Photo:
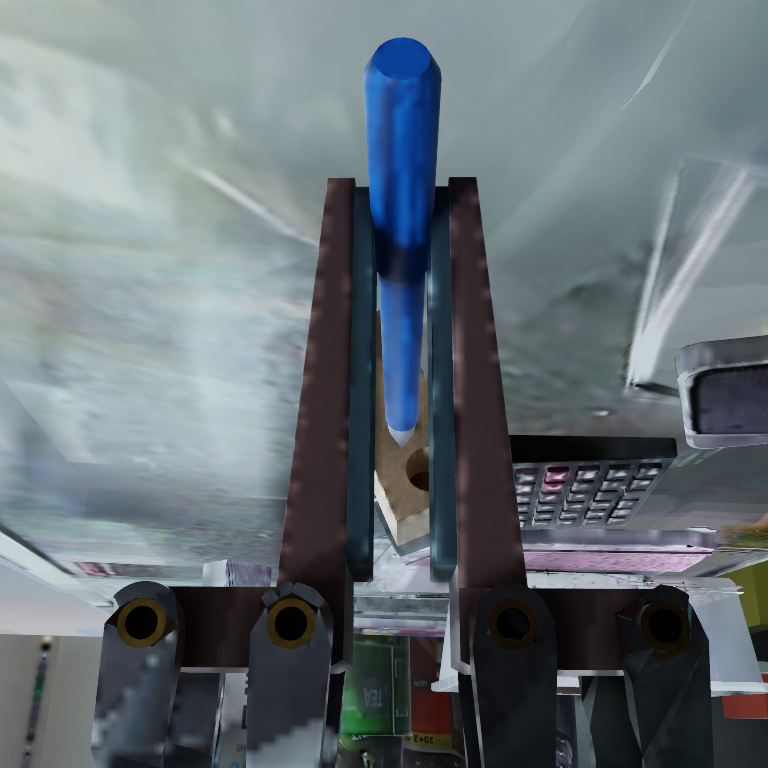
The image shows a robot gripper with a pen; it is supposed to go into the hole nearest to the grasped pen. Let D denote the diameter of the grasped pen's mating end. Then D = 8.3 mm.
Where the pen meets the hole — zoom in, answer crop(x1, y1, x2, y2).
crop(330, 350, 520, 540)
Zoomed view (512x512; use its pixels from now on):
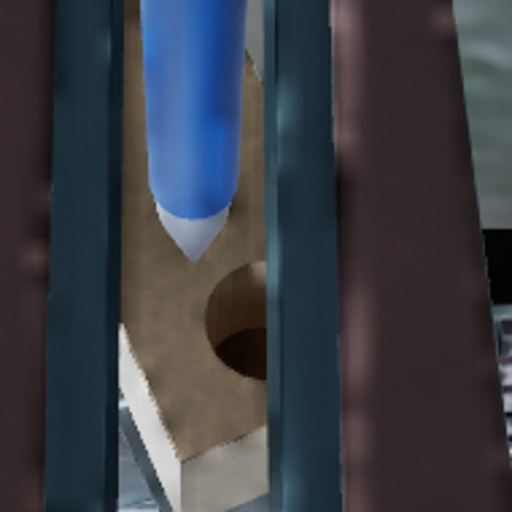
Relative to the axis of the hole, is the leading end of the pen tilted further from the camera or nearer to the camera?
nearer
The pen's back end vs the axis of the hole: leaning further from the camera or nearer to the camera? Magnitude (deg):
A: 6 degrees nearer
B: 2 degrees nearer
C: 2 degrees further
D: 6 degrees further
C
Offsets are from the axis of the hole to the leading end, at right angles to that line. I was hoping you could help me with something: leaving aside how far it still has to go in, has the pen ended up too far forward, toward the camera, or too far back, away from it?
back
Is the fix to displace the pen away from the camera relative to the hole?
No
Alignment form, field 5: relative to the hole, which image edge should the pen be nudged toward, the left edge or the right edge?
Right edge
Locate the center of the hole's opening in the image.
[265, 320]
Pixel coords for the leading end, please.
[193, 258]
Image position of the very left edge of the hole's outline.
[204, 317]
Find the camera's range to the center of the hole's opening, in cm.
23.4 cm
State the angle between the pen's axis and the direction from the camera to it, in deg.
20 degrees
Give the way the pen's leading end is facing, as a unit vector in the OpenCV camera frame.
[0.02, 0.41, 0.91]
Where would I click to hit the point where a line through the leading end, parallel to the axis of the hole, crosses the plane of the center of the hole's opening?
[193, 275]
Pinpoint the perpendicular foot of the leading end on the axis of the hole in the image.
[267, 303]
